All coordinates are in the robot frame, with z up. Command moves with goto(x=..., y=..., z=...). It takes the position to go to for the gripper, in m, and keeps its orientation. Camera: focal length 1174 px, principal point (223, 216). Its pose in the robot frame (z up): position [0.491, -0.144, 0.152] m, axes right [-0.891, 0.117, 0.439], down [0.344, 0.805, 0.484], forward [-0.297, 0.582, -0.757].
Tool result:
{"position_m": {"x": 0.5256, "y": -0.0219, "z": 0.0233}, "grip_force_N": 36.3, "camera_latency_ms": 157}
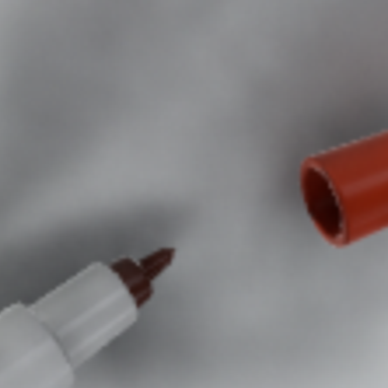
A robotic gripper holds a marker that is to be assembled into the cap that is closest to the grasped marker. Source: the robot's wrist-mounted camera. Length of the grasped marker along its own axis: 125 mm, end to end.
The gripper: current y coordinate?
-0.0219 m
